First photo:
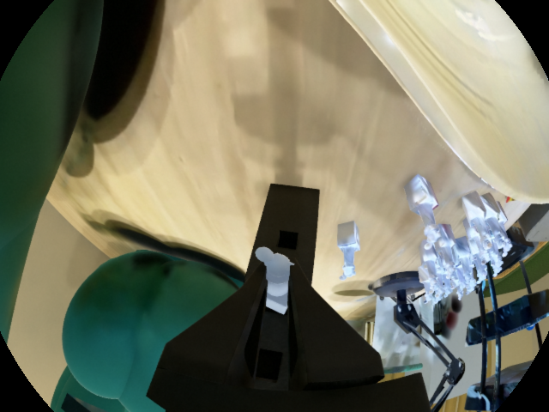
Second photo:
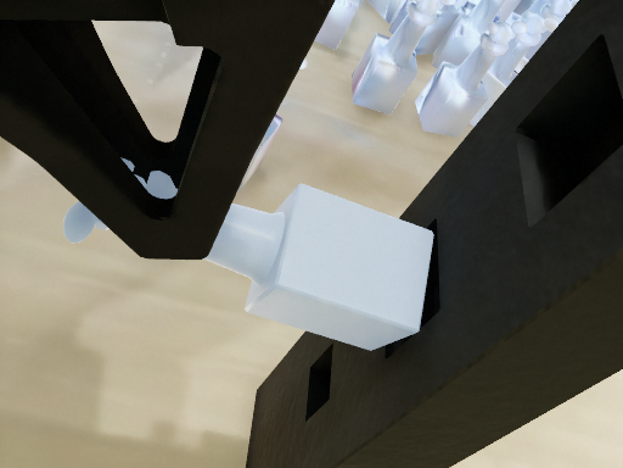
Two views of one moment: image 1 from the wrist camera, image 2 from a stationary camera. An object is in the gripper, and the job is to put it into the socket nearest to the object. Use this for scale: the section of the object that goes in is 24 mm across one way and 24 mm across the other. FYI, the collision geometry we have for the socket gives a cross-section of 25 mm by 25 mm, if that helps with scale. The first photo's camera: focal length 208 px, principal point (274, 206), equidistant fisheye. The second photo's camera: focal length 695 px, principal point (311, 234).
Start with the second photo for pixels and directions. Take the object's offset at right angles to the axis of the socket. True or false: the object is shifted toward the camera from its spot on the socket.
False
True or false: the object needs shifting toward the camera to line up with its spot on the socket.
True
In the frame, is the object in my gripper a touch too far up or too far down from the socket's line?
down
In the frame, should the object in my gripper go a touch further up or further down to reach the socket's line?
up
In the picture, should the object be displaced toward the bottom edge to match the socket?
No
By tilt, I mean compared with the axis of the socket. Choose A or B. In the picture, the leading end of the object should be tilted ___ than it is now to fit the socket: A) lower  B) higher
B
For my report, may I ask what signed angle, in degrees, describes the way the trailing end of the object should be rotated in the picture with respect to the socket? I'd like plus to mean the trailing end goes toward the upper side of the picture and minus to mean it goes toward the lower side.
-2°
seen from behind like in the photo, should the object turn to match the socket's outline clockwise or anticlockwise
anticlockwise
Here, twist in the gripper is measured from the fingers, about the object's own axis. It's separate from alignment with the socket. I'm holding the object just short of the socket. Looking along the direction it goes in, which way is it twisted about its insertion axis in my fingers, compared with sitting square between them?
Clockwise
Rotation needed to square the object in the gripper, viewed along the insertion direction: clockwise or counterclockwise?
Counterclockwise
